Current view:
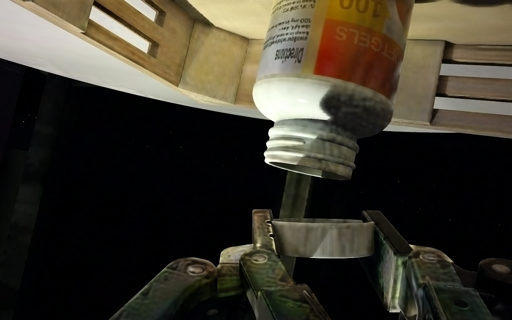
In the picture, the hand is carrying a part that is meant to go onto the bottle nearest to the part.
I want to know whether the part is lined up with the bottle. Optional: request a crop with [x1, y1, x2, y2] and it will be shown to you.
[190, 90, 420, 320]
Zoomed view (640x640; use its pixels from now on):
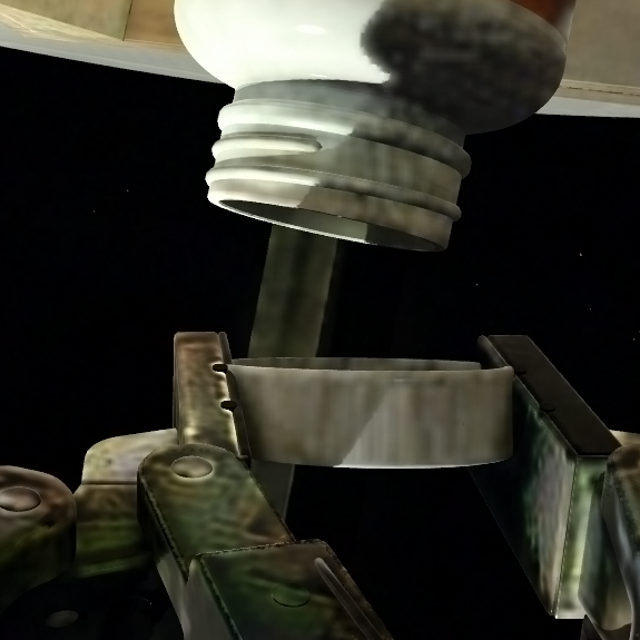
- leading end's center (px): [361, 363]
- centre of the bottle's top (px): [325, 225]
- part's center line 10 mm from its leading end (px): [361, 438]
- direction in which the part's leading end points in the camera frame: [0.01, -1.00, 0.10]
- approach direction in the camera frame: [0.22, -0.97, 0.09]
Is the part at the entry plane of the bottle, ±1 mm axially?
no
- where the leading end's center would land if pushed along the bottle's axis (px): [387, 234]
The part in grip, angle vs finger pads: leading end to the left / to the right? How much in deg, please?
0°
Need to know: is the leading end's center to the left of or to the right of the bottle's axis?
right
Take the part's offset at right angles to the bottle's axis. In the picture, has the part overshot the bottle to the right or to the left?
It has overshot to the right.
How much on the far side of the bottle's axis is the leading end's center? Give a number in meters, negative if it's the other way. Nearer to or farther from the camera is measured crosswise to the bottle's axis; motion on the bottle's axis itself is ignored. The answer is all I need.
-0.0056
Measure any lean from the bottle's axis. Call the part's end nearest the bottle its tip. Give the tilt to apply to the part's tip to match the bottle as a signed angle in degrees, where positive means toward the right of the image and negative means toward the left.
+12°
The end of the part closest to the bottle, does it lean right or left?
It leans left.
